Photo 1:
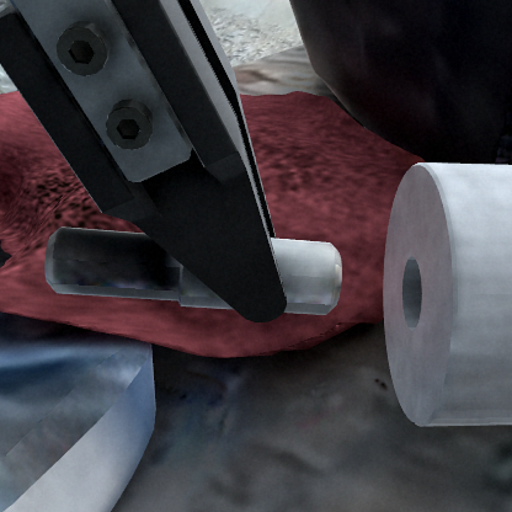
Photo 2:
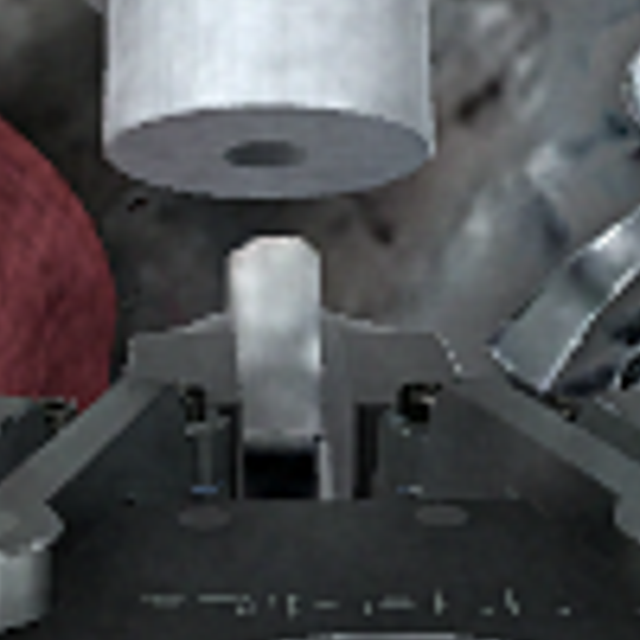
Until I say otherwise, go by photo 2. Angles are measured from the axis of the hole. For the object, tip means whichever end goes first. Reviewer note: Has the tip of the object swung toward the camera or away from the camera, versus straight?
The tip has swung 5° away from the camera.
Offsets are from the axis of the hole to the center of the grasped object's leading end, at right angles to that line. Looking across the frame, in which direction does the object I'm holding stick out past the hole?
To the right.
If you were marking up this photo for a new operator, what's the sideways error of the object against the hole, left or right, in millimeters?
Right, 0.7 mm
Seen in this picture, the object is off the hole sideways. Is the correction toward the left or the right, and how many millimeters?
Toward the left, 0.7 mm
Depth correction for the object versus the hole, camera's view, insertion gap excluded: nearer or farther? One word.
farther
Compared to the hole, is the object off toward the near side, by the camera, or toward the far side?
Toward the near side, 3.3 mm.
